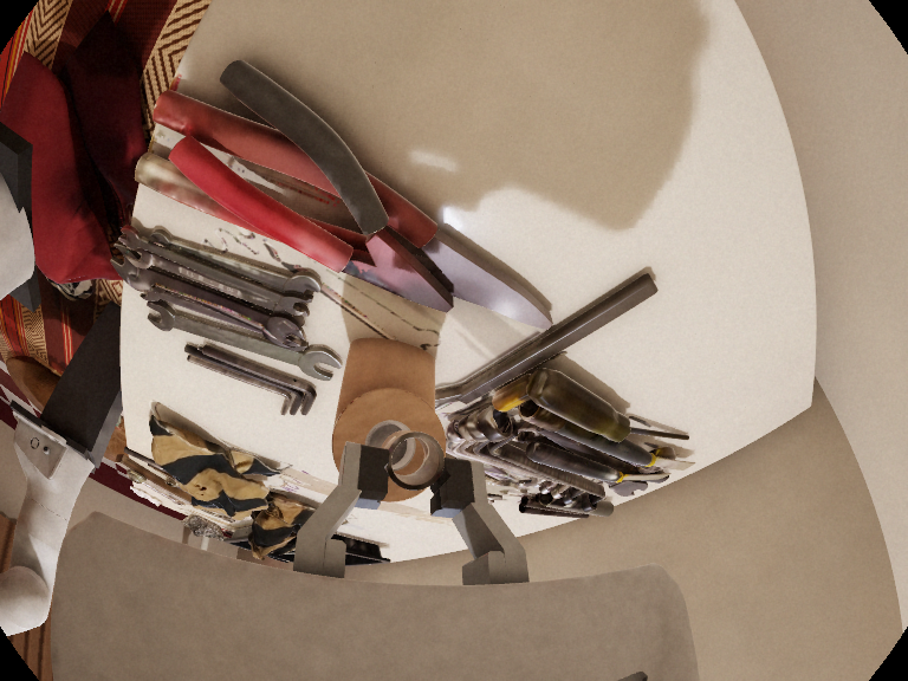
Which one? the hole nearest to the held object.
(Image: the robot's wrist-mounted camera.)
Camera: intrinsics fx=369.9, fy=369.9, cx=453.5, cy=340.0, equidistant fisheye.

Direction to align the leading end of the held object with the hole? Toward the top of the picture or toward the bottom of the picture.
up
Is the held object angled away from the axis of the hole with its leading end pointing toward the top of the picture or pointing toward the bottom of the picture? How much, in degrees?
1° up
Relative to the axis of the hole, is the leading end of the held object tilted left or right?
right
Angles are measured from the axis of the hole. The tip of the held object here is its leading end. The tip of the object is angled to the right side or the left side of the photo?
It is angled to the right side.
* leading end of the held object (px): (404, 455)
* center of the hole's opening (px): (390, 446)
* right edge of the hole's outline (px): (414, 446)
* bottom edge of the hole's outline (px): (390, 470)
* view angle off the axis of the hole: 10°
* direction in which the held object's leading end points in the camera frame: [-0.27, 0.22, 0.94]
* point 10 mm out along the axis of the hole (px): (394, 447)
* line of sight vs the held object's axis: 10°
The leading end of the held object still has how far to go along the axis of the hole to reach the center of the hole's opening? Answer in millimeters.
Unclear from nearly end-on: probably 30 to 49 mm. A look from the side would settle it.
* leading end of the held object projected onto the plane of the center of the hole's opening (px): (390, 450)
